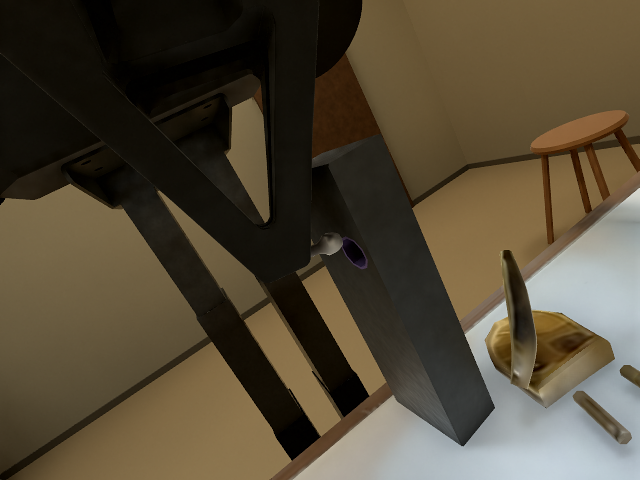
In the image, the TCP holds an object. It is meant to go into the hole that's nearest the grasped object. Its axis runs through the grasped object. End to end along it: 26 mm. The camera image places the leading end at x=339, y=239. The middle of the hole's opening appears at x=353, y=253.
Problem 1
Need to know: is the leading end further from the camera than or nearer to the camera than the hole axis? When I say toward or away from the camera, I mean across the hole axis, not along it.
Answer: Nearer

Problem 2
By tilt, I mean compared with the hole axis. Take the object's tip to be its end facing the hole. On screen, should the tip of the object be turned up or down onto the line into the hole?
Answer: up

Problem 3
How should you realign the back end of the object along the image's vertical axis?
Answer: Tilt it down

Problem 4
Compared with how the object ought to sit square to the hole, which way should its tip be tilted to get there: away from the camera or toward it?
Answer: Away from the camera
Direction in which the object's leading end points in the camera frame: [0.88, -0.38, 0.26]
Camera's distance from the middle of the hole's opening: 11.1 cm
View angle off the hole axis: 65°
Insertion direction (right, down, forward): [0.76, -0.52, 0.38]
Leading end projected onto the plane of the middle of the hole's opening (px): x=346, y=234
